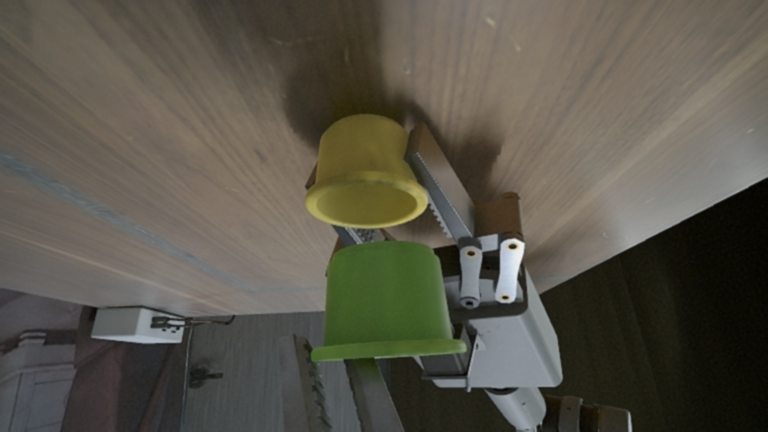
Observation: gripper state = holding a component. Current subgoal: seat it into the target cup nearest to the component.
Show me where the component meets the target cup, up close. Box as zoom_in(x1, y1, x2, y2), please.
zoom_in(210, 50, 570, 410)
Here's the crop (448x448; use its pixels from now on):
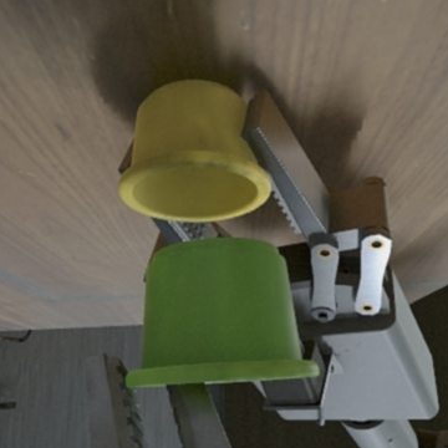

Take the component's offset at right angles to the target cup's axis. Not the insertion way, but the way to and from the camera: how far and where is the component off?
24.9 mm too close to the camera
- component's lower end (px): (215, 255)
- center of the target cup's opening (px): (195, 195)
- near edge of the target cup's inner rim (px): (192, 167)
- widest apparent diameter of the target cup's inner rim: 125 px
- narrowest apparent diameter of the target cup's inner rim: 50 px
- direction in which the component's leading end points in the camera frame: [-0.06, -0.93, 0.36]
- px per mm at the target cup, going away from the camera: 1.1
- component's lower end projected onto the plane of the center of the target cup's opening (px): (211, 163)
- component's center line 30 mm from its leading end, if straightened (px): (220, 365)
